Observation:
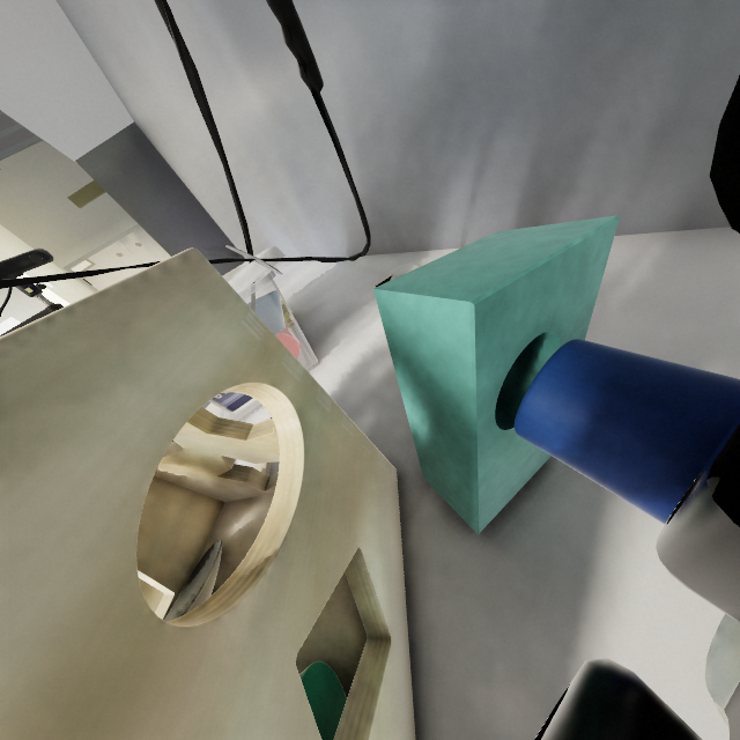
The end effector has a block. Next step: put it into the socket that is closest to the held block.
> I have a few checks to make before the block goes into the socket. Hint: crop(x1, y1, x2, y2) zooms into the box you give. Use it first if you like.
crop(440, 210, 740, 510)
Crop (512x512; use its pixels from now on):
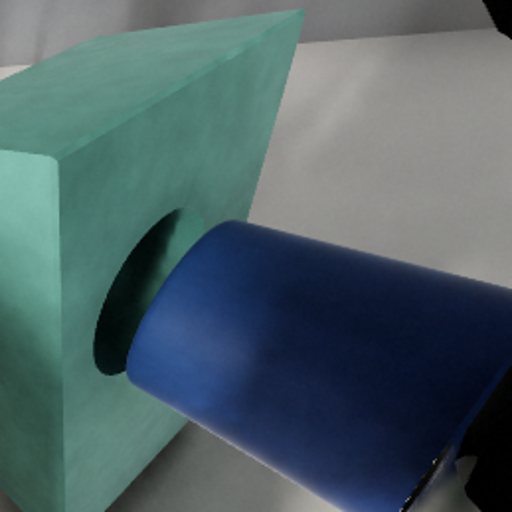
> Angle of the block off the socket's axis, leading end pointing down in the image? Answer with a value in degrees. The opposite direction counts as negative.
-3
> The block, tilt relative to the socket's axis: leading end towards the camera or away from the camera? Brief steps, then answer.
If it were straight, the block would be seen about 74° from end-on
It's seen about 78° from end-on
Its tail end leans 78 - 74 = 4° away from the camera, so its leading end points towards the camera
Answer: towards
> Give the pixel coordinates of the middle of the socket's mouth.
[151, 296]
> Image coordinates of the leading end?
[179, 305]
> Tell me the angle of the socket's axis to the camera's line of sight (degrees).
71
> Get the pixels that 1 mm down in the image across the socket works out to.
6.1
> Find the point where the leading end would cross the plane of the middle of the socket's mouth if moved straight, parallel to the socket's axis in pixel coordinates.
[153, 295]
